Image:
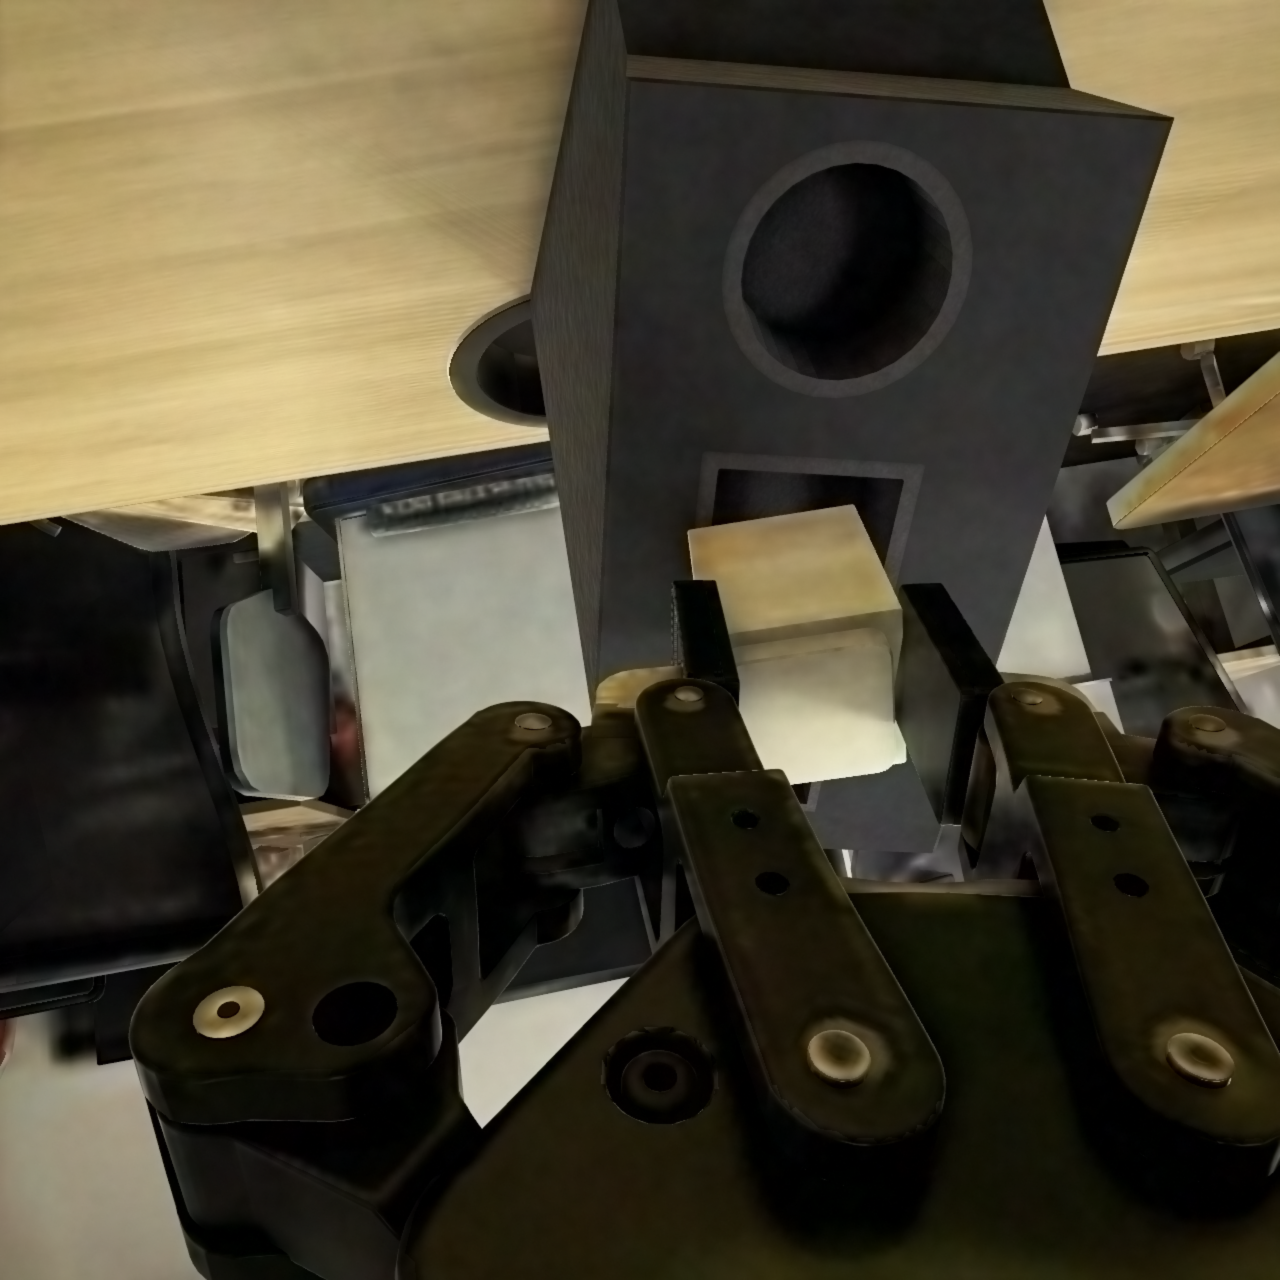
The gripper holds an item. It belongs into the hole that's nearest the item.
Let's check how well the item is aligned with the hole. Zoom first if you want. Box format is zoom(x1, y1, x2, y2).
zoom(580, 390, 1040, 850)
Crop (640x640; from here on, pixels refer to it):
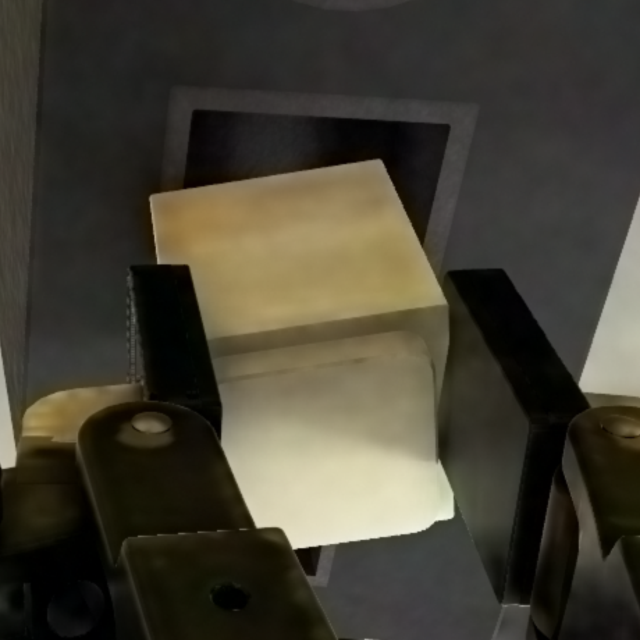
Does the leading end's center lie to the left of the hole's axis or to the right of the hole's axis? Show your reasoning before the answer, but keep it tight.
Leading end at (275, 275), hole at (302, 230)
Gap along the axis ≈ 10.0 mm
Pushed straight in, it lands at (266, 240)
Its miss has a component of 36.8 px to the left
Scale that way ≈ 6.85 px/mm
Offset = 36.8 / 6.85 = 5.4 mm
So: left
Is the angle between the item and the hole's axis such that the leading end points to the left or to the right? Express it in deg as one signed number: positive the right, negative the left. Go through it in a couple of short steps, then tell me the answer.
Leading end at (275, 275)
30 mm back along its center line: (307, 396)
If it were straight, that would be at (304, 400)
The difference has a component of 4.0 px to the right
At about 8.13 px/mm, that's 4.0 / 8.13 = 0.5 mm
Its back end leans asin(0.5 / 30) = 1° that way, so its leading end points to the left
So: -1
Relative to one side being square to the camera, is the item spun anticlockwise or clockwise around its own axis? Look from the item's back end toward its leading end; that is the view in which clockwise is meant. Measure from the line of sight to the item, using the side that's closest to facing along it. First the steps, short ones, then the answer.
Across its leading end, its midline runs from (164, 292) to (387, 258)
Square to the camera, that would run from (167, 304) to (385, 246)
So it's rolled about 8° clockwise
So: clockwise
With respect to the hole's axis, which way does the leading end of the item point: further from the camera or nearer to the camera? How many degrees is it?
1° further
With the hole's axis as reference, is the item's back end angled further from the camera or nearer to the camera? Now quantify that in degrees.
1° nearer
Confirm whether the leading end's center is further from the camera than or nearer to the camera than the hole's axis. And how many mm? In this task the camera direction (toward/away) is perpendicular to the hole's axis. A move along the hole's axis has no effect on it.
0.1 mm further
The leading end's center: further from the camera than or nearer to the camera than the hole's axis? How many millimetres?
0.1 mm further
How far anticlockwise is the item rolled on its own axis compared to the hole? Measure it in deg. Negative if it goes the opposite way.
13
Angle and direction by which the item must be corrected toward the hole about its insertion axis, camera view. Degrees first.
13° clockwise
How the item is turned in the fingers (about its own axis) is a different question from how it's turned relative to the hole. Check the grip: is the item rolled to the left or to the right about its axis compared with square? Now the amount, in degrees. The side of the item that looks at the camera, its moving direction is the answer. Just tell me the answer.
10° left
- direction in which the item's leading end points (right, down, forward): [-0.02, -0.54, 0.84]
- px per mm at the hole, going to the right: 6.9
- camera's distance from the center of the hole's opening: 20.9 cm
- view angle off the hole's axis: 31°
